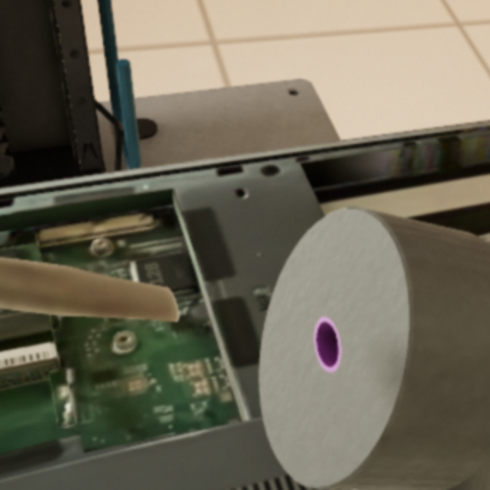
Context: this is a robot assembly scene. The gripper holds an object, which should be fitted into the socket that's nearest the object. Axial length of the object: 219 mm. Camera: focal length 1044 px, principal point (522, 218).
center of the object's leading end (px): (173, 304)
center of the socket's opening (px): (327, 344)
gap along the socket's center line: 27.7 mm
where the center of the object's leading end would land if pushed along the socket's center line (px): (326, 325)
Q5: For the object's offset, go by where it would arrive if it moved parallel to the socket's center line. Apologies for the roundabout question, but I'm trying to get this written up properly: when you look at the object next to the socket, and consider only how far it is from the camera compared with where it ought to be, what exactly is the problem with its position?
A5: It's too far from the camera
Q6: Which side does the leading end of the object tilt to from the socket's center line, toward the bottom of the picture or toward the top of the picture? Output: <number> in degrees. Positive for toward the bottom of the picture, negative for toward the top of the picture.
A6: -1
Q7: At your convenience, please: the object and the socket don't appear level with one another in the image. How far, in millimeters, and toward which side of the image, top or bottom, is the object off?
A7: Toward the top, 3.1 mm
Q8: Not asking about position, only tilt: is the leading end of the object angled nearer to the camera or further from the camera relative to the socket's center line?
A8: further
